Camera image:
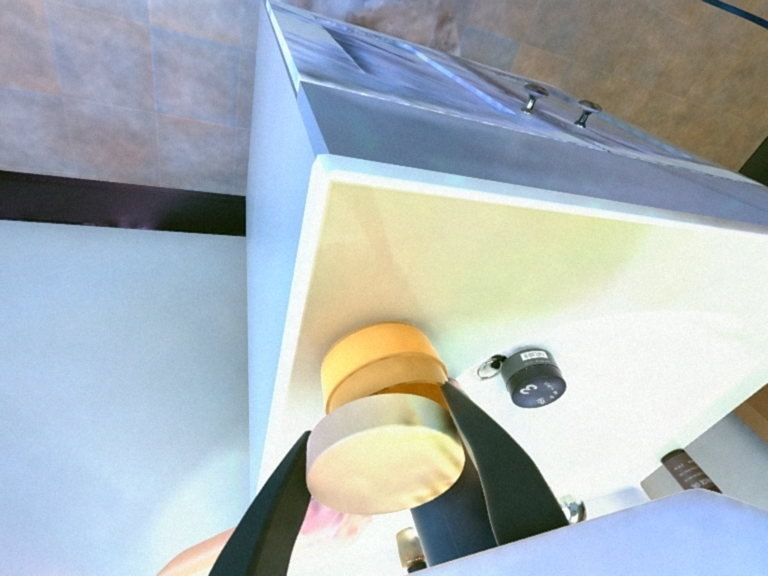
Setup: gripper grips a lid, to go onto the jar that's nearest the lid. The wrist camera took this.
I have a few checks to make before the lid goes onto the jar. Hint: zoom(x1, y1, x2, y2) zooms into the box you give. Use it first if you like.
zoom(220, 260, 520, 560)
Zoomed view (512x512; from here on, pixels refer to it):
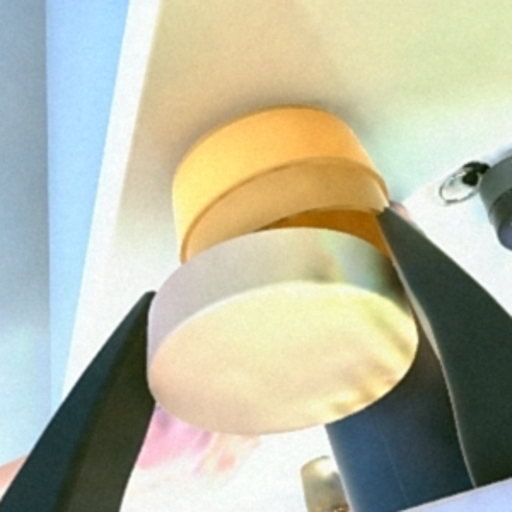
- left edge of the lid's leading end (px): [154, 341]
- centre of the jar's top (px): [303, 274]

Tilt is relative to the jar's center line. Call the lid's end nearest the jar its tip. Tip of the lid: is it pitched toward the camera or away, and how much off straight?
Away, 7.0°

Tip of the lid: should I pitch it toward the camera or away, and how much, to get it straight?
Toward, 7.0°

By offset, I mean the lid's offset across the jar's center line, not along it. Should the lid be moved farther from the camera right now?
Yes

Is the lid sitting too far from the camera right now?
No

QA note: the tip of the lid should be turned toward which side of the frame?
Left

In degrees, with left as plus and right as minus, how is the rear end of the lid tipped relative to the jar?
+7.7°
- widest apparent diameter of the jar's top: 218 px
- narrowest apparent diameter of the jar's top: 108 px
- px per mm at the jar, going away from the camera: 1.6
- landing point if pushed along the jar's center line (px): [267, 279]
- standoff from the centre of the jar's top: 10.5 mm
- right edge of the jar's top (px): [403, 237]
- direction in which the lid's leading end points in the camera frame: [-0.14, -0.58, 0.81]
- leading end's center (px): [277, 311]
